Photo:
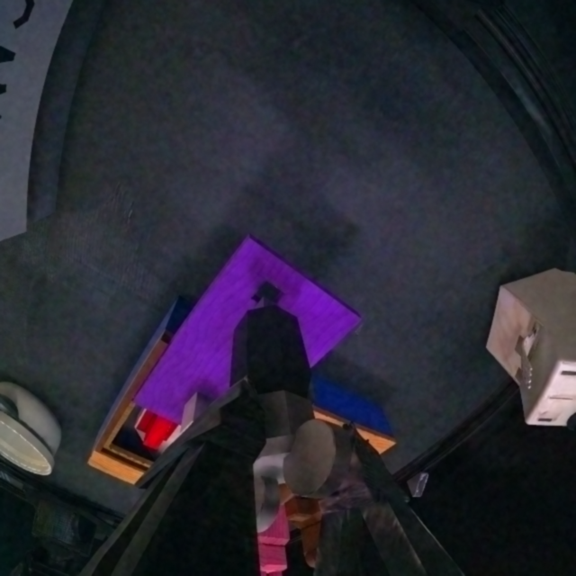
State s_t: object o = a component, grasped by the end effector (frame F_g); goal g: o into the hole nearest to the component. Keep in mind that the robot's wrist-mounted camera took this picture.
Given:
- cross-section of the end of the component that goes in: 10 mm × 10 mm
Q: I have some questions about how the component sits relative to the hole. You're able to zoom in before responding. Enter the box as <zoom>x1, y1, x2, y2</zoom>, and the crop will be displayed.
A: <zoom>210, 260, 320, 370</zoom>
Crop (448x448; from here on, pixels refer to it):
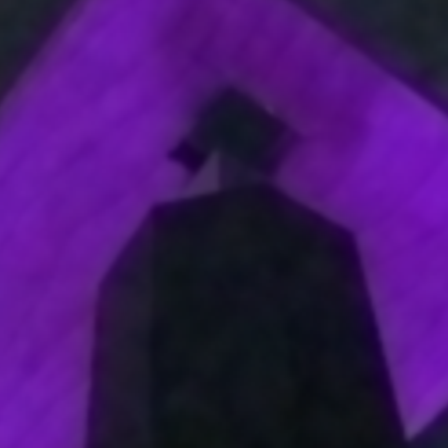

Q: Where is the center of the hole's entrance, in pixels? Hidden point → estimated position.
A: (237, 147)

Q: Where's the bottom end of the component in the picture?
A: (226, 185)

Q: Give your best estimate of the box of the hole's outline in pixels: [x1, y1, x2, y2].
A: [168, 84, 307, 206]

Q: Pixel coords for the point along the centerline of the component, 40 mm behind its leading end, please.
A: (245, 401)

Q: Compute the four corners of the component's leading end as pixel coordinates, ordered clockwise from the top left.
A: (216, 143), (273, 176), (236, 226), (179, 195)

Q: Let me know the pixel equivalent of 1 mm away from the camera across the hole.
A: 7.5

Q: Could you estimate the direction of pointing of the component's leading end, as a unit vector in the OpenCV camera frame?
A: [-0.11, -0.43, 0.90]

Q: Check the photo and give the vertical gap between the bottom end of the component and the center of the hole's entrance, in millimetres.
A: 1 mm

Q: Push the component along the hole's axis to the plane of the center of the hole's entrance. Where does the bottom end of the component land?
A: (225, 181)

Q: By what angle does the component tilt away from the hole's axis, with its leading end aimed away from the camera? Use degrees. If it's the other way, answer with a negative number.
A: 2

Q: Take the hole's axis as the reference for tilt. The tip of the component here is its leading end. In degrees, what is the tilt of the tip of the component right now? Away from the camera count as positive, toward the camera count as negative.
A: +2°

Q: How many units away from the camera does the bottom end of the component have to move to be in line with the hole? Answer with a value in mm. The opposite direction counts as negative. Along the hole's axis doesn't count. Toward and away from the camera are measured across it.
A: -4

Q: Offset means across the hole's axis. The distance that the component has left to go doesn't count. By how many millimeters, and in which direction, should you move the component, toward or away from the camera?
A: 4 mm toward the camera

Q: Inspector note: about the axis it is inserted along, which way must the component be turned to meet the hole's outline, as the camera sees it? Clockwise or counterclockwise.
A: clockwise

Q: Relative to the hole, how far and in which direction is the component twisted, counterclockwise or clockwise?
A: It's twisted 4° counterclockwise.
